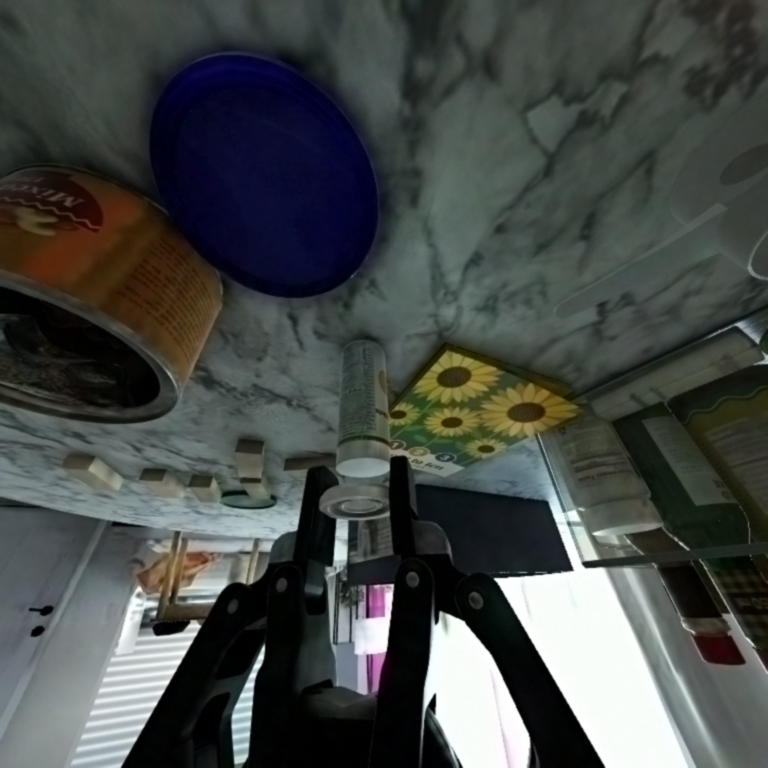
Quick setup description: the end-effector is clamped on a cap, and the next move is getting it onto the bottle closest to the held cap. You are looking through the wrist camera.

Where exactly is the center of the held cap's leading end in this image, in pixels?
(359, 495)
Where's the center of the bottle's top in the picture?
(363, 468)
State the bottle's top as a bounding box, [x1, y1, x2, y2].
[335, 458, 391, 477]
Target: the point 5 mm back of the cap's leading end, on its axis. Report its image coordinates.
(359, 507)
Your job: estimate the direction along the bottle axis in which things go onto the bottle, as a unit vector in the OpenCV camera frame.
[-0.04, -0.80, 0.59]
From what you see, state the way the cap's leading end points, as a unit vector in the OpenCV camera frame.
[-0.04, -0.77, 0.64]
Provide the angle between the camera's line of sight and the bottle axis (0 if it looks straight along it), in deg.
70 degrees
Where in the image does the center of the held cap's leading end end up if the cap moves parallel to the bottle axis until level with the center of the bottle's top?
(360, 455)
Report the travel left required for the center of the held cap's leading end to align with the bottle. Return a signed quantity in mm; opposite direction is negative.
-1.8
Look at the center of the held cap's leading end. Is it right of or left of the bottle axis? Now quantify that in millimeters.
left, 1.8 mm
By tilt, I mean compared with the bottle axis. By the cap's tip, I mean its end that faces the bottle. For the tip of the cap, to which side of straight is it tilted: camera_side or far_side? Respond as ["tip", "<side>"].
["tip", "far_side"]
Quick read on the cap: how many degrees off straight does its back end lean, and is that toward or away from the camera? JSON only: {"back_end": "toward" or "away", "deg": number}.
{"back_end": "toward", "deg": 3}
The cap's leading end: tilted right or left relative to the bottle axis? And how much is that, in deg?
0 degrees
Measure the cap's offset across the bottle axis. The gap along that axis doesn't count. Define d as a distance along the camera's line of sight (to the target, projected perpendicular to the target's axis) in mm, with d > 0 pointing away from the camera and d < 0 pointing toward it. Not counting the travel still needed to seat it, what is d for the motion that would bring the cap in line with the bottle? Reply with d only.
17.8
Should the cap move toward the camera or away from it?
away
